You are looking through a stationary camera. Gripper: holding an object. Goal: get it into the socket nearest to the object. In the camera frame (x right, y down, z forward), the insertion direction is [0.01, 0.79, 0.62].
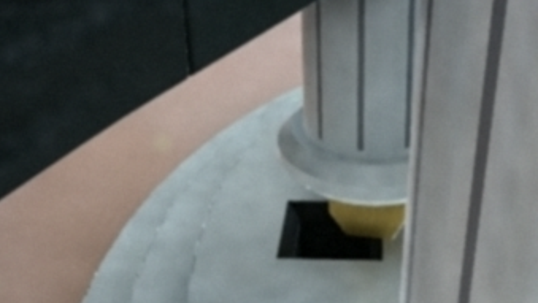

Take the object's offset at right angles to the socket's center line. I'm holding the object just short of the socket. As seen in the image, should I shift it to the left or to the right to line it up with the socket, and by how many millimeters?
To the left, 6 mm

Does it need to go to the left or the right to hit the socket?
left

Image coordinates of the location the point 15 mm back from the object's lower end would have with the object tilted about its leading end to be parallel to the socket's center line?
(374, 136)

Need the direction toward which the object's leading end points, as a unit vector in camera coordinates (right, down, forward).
[0.01, 0.79, 0.61]

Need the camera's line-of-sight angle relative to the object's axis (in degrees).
55

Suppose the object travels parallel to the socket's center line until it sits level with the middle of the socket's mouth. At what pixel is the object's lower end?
(373, 227)

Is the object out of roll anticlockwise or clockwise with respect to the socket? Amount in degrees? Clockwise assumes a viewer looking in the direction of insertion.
9° clockwise

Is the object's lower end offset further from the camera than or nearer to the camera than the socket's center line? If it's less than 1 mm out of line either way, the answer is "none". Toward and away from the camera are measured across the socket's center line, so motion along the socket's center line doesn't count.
none

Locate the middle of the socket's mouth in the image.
(332, 228)

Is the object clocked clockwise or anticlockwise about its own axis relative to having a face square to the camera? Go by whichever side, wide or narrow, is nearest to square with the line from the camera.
clockwise

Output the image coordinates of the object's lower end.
(373, 224)

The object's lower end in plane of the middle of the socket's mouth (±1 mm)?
yes

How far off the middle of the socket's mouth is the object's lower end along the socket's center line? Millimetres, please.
1 mm
